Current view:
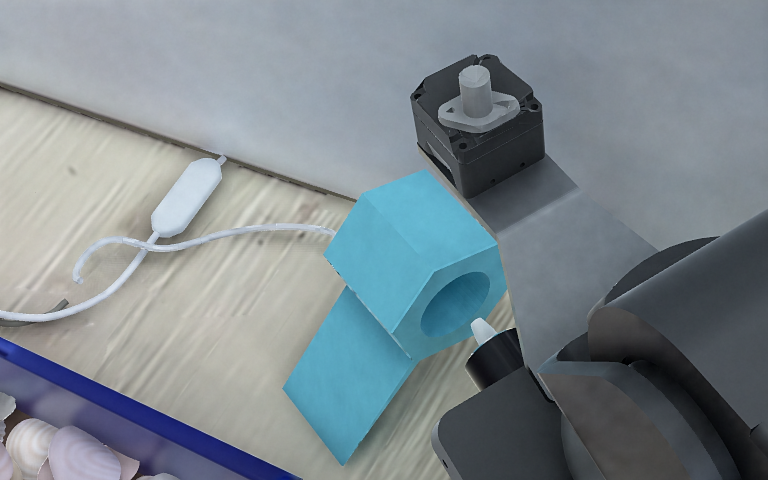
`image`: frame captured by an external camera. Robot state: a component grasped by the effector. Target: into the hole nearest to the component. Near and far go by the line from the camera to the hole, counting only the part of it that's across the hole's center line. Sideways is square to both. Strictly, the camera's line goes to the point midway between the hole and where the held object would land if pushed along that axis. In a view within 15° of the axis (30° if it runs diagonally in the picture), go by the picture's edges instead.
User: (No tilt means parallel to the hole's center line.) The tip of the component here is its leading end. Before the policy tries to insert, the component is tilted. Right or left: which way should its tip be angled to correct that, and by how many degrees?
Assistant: Left, 7.3 degrees

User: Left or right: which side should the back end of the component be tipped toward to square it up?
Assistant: Right

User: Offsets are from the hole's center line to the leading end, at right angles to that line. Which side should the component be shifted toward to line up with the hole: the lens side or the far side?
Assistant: the lens side

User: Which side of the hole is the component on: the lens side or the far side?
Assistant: the far side

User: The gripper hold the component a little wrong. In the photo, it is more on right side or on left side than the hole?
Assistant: Right side

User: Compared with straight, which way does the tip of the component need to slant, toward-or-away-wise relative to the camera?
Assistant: Away from the camera

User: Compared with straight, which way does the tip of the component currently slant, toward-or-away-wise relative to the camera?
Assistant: Toward the camera
